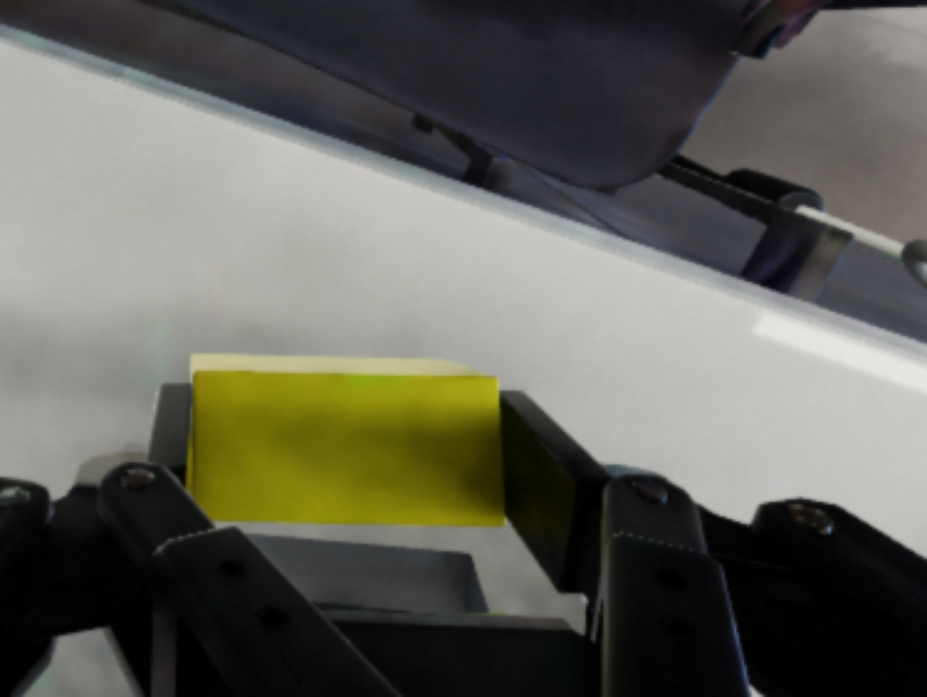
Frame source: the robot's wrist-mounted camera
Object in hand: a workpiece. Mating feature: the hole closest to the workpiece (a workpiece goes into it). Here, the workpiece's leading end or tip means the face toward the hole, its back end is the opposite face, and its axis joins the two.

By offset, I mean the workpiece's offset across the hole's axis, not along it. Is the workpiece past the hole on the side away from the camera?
Yes

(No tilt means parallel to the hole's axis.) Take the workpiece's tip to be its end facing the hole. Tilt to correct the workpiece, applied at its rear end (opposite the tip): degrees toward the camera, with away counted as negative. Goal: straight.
17.3°

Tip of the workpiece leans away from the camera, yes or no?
No
